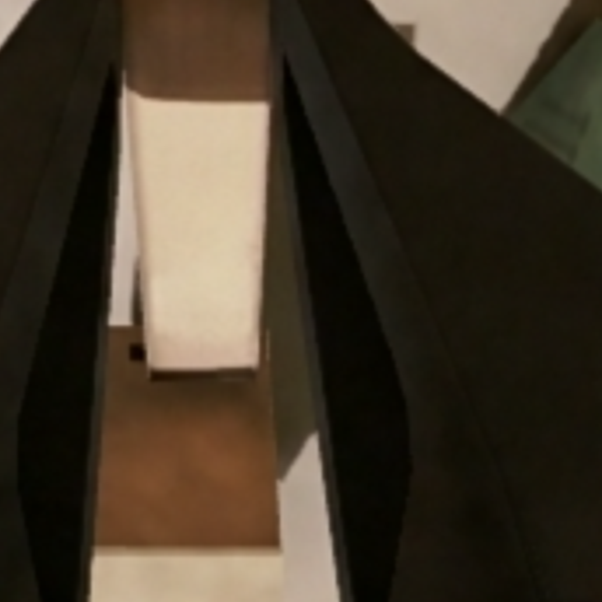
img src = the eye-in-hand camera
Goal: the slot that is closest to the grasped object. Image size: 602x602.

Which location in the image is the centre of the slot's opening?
[183, 352]

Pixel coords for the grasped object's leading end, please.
[203, 376]

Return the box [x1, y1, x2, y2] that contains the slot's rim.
[125, 343, 239, 361]

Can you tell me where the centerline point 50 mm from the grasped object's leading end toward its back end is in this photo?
[199, 216]

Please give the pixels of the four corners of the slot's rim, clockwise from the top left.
[127, 343], [239, 343], [239, 361], [125, 361]

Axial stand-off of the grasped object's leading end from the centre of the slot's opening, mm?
3.4 mm

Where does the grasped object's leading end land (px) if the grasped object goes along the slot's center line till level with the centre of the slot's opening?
[203, 392]

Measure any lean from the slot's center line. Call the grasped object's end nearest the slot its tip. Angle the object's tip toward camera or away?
toward

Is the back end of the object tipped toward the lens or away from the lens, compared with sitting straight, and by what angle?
Toward the lens, 19.9°

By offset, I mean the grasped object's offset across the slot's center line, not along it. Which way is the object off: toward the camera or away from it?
Toward the camera, 8.2 mm.

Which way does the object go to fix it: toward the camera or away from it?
Away from the camera, 8.2 mm.

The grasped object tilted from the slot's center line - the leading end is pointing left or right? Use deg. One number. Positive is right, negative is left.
0.0
